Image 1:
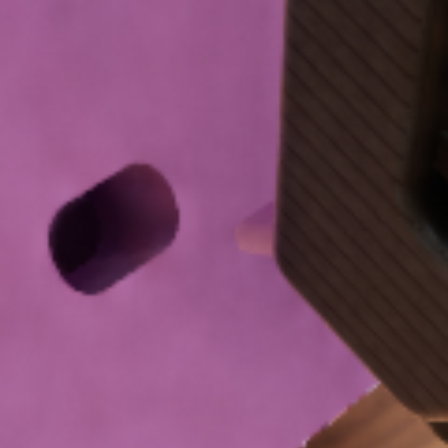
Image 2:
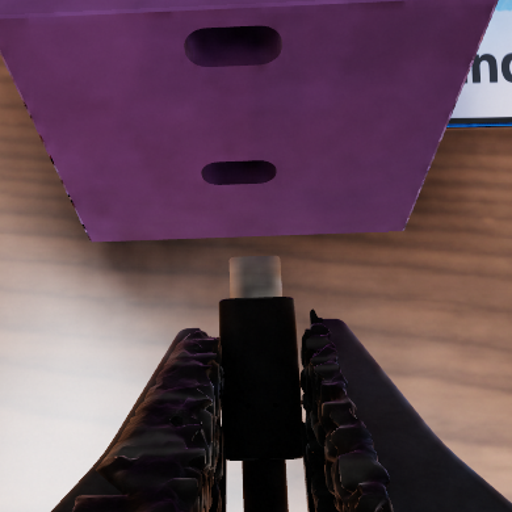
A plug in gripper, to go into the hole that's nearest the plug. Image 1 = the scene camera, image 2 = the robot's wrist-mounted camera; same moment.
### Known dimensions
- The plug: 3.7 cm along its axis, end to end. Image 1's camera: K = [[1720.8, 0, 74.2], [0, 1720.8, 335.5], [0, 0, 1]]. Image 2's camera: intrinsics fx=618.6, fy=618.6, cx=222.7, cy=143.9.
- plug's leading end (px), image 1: (272, 215)
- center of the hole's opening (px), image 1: (115, 228)
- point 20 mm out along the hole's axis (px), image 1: (289, 196)
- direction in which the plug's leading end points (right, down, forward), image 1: [-0.66, -0.17, 0.73]
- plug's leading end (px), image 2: (254, 257)
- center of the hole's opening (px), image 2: (238, 173)
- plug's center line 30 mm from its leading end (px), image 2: (263, 464)
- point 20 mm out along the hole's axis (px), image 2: (242, 281)
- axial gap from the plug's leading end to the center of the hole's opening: 1.5 cm
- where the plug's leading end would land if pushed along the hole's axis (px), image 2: (250, 178)
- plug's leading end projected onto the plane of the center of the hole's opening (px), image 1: (143, 237)

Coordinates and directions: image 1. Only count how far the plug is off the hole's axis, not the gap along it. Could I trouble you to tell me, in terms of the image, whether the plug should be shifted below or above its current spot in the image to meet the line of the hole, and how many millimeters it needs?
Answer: Above, 1 mm

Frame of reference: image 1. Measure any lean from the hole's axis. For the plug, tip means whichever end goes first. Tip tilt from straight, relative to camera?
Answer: 4.9° toward the camera.

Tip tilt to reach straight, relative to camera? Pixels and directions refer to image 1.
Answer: 4.9° away from the camera.

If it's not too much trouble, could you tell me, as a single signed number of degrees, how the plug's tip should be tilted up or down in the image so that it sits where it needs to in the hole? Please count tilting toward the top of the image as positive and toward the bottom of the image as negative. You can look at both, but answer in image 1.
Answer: -13.8°

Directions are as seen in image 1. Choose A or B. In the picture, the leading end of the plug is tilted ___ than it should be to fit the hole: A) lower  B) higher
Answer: B

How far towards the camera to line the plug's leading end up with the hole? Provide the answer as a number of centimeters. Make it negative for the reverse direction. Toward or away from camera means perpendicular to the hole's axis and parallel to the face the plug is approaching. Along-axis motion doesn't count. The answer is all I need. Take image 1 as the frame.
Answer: 0.3

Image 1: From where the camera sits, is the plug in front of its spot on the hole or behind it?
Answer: behind

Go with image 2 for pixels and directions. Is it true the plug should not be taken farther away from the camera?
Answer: Yes

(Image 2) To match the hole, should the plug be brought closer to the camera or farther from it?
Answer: Closer
